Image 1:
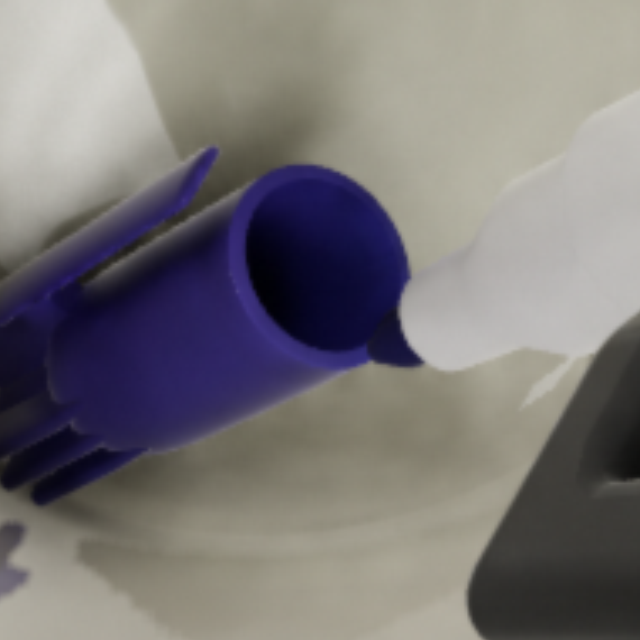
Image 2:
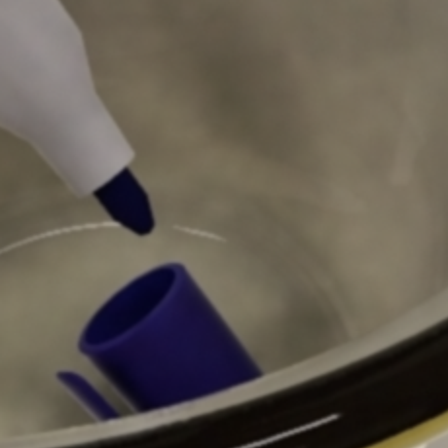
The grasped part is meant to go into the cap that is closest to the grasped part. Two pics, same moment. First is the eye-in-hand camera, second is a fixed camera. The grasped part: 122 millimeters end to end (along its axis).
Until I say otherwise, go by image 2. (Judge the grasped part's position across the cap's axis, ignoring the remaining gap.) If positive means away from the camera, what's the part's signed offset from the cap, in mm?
-6 mm
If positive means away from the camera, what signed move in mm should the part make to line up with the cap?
+6 mm
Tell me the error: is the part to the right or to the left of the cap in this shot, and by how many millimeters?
To the right, 7 millimeters
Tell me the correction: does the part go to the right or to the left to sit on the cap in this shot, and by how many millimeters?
To the left, 7 millimeters
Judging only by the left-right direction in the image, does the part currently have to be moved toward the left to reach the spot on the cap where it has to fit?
Yes
